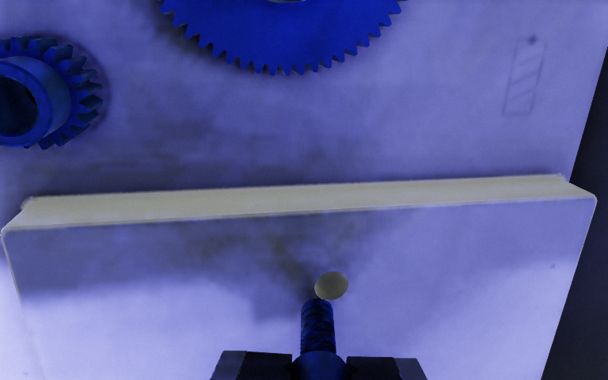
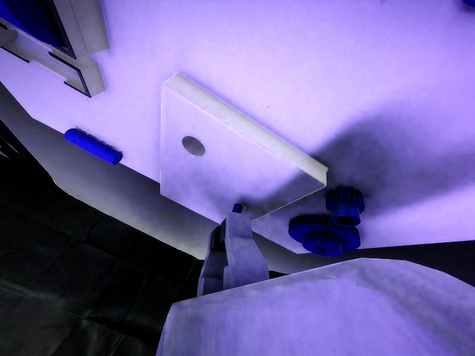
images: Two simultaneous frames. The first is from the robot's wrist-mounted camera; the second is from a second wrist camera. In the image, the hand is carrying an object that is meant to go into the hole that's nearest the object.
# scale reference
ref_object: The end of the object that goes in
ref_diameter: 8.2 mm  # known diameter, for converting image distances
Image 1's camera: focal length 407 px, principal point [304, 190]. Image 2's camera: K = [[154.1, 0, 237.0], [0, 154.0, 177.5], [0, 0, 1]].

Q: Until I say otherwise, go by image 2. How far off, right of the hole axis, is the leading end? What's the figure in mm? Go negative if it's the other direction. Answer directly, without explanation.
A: -3
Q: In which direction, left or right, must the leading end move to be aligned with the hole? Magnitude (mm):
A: Right, 3 mm
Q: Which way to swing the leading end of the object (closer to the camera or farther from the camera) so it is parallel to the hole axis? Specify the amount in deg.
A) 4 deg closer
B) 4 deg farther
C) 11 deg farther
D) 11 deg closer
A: D
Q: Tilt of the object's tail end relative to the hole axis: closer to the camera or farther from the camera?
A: Closer
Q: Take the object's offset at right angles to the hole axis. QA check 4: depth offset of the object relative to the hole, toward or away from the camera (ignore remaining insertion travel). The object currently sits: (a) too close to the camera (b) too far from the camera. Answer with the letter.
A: a
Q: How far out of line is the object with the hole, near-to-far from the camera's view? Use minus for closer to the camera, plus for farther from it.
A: -6 mm
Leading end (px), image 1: [317, 309]
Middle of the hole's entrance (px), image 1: [331, 286]
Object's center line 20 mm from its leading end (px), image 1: [317, 371]
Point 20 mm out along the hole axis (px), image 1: [352, 339]
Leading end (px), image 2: [238, 206]
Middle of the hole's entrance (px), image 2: [241, 206]
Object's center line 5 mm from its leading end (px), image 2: [236, 210]
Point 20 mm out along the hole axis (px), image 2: [234, 226]
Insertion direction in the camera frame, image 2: [0.32, -0.75, 0.58]
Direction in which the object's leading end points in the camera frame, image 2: [0.26, -0.64, 0.72]
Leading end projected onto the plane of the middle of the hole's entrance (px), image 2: [239, 203]
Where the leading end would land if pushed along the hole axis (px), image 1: [314, 300]
